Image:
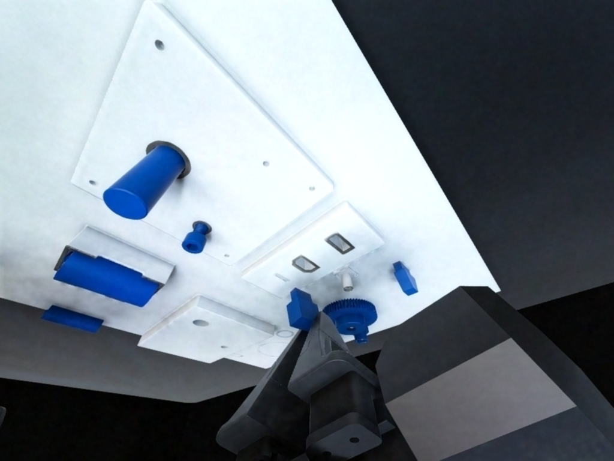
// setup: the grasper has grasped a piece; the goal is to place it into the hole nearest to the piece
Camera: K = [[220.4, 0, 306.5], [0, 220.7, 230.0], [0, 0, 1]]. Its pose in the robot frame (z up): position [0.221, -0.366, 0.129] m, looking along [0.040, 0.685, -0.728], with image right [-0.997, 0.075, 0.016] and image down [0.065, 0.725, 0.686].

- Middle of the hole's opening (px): x=304, y=265
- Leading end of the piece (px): x=299, y=293
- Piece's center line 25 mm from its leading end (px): x=306, y=323
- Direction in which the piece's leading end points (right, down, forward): [-0.21, -0.58, 0.78]
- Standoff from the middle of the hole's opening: 22 mm
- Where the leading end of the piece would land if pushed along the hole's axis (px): x=299, y=270
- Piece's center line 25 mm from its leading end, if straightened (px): x=299, y=325
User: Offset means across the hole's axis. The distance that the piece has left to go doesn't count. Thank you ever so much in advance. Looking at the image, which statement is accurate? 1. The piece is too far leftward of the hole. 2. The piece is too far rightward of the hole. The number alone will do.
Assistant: 1
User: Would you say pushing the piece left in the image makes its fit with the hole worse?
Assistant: Yes
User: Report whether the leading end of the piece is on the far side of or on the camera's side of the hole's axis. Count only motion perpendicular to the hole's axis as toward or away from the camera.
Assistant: Far side
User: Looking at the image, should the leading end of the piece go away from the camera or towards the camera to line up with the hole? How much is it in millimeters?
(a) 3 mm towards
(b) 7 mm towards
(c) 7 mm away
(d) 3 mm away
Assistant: b
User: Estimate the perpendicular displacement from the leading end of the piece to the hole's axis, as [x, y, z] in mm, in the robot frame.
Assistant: [-4.7, -7.1, 0.0]
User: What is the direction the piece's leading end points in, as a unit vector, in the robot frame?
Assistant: [0.21, 0.10, -0.97]
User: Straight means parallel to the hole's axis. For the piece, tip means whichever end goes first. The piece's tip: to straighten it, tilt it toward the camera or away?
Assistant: Toward, by 7°.
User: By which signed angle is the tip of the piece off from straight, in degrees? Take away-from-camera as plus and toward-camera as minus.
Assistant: +7°
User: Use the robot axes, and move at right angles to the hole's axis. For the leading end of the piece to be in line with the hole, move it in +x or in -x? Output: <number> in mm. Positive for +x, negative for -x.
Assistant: -5
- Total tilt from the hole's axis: 13°
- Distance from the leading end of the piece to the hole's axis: 9 mm
